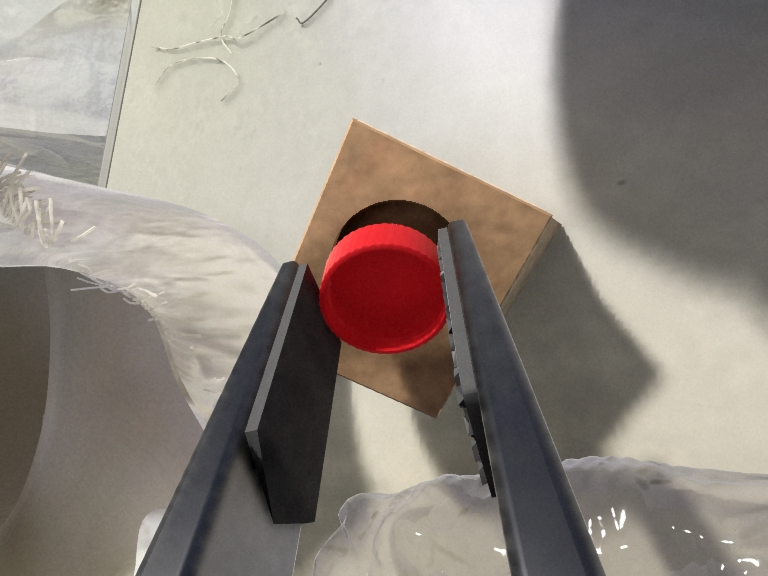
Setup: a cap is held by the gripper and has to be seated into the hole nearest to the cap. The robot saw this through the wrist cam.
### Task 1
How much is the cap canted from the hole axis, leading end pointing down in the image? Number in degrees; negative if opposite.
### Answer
-16
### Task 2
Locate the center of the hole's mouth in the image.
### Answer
(397, 268)
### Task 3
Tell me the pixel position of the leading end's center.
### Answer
(386, 277)
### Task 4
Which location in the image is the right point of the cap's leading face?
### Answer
(448, 277)
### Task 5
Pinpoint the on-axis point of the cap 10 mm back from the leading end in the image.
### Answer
(385, 300)
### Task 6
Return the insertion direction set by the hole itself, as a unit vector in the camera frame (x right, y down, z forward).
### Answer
[0.07, -0.28, 0.96]
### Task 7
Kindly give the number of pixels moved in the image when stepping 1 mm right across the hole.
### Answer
3.8
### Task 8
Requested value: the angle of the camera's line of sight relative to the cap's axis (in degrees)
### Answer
31
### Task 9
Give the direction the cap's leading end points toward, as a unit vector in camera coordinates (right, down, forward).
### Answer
[0.02, -0.54, 0.84]
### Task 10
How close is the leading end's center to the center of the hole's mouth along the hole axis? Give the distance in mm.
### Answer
Hard to tell from nearly end-on: roughly 1 to 15 mm. A look from the side would settle it.
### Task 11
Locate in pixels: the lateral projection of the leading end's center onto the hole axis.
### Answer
(395, 277)
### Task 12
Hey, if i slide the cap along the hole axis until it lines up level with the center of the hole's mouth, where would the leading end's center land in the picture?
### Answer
(388, 268)
